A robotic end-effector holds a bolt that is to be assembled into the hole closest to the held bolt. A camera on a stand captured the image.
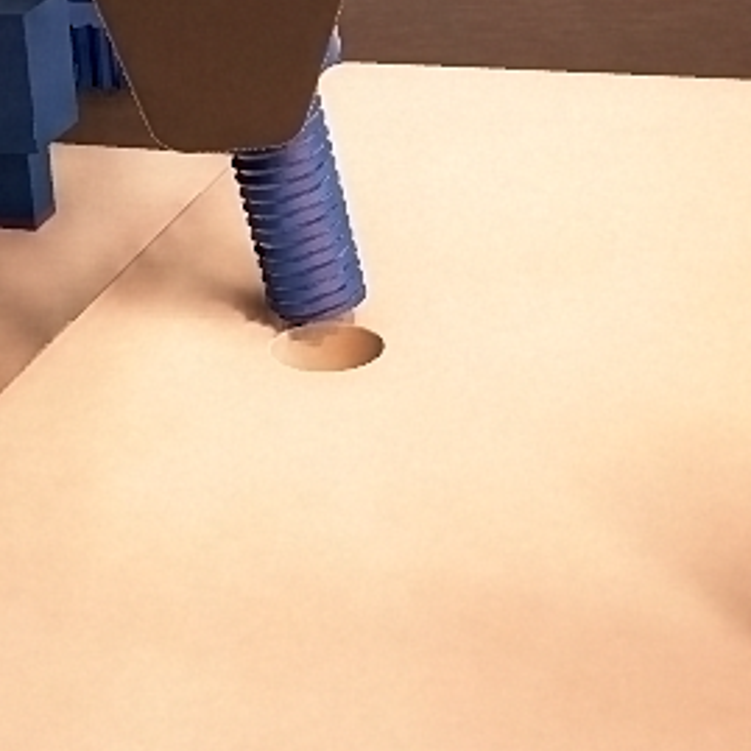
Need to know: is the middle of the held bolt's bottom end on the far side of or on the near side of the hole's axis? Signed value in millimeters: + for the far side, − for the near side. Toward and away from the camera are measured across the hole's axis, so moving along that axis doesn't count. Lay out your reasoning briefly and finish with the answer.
Bottom at (318, 300), hole at (326, 345)
Gap along the axis ≈ 1.8 mm
Pushed straight in, it lands at (318, 319)
Its miss has a component of 26.0 px to the far side
Scale that way ≈ 5.2 px/mm
Offset = 26.0 / 5.2 = 5.0 mm
So: 5.0
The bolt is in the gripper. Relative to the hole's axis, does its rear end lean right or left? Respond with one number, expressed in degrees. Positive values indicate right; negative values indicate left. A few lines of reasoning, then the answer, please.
Bottom at (318, 300)
10 mm back along its center line: (291, 191)
If it were straight, that would be at (315, 186)
The difference has a component of 24.1 px left
At about 12.57 px/mm, that's 24.1 / 12.57 = 1.9 mm
Its rear end leans asin(1.9 / 10) = 11° that way, so its bottom points right
So: -11
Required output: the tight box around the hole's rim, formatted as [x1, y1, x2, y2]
[270, 322, 382, 370]
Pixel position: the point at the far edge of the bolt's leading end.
(317, 278)
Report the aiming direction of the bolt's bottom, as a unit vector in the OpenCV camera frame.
[0.28, 0.84, 0.47]
